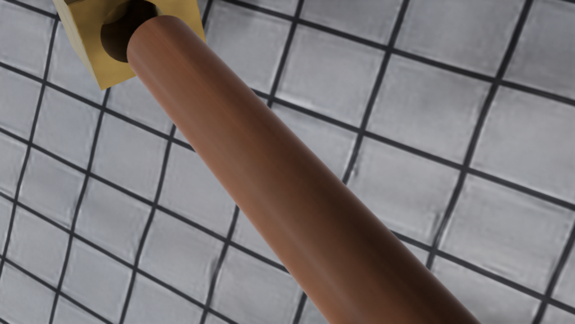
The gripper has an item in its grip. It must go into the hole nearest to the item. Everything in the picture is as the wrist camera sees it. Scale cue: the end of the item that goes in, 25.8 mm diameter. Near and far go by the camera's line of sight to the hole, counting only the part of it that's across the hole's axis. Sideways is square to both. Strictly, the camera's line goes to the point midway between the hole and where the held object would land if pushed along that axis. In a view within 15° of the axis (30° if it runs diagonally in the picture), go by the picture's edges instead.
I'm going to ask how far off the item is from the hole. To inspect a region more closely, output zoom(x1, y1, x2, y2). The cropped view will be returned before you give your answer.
zoom(70, 0, 320, 250)
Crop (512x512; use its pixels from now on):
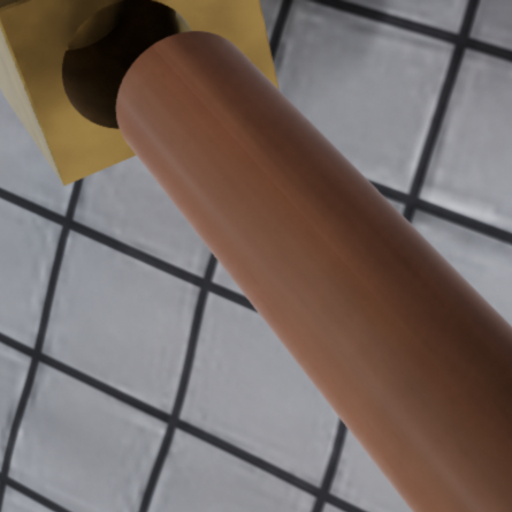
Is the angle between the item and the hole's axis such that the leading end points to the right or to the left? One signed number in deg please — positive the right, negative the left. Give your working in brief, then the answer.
Leading end at (184, 98)
50 mm back along its center line: (318, 250)
If it were straight, that would be at (316, 252)
The difference has a component of 2.6 px to the right
At about 6.58 px/mm, that's 2.6 / 6.58 = 0.4 mm
Its back end leans asin(0.4 / 50) = 0° that way
=> 0
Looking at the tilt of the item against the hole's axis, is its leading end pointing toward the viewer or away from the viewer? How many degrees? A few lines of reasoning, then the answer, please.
If it were straight, the item would be seen about 36° from end-on
It's seen about 36° from end-on
Its back end leans 36 - 36 = 0°
=> 0 deg
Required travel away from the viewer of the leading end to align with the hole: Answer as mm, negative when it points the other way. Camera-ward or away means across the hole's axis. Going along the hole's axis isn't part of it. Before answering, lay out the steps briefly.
Leading end at (184, 98), hole at (131, 66)
Gap along the axis ≈ 32.2 mm
Pushed straight in, it lands at (118, 19)
Its miss has a component of 44.6 px toward the viewer
Scale that way ≈ 4.53 px/mm
Offset = 44.6 / 4.53 = 9.8 mm
=> 9.8
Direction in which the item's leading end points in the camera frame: [-0.54, -0.58, 0.61]
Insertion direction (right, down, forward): [-0.53, -0.59, 0.61]
